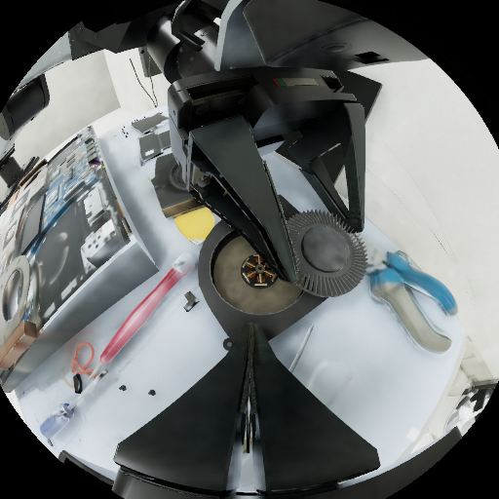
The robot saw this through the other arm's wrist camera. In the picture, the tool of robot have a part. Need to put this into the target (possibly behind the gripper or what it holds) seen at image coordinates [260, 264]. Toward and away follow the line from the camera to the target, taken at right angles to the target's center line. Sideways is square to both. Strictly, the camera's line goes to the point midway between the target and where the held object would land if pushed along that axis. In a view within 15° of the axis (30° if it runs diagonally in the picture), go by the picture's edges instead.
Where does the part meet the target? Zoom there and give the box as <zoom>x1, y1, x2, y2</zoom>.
<zoom>160, 80, 450, 370</zoom>
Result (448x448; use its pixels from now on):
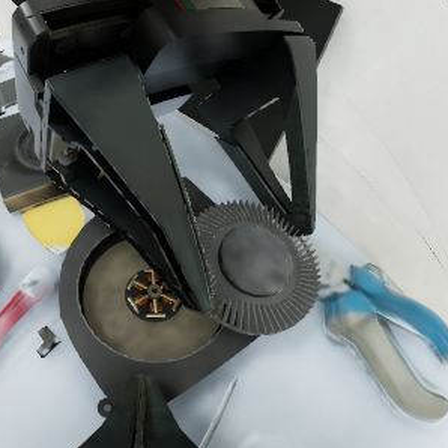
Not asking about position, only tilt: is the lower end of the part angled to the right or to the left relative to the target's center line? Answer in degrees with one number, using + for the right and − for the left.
-1
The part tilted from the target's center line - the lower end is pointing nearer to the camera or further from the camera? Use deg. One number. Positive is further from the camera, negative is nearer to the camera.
0
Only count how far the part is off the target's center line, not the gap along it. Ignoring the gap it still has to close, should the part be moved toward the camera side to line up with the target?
Yes
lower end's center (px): (253, 263)
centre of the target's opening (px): (155, 284)
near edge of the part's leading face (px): (232, 329)
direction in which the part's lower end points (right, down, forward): [-0.01, 0.49, 0.87]
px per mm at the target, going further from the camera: 2.3
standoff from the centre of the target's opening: 5.5 mm
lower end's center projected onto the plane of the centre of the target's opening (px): (249, 270)
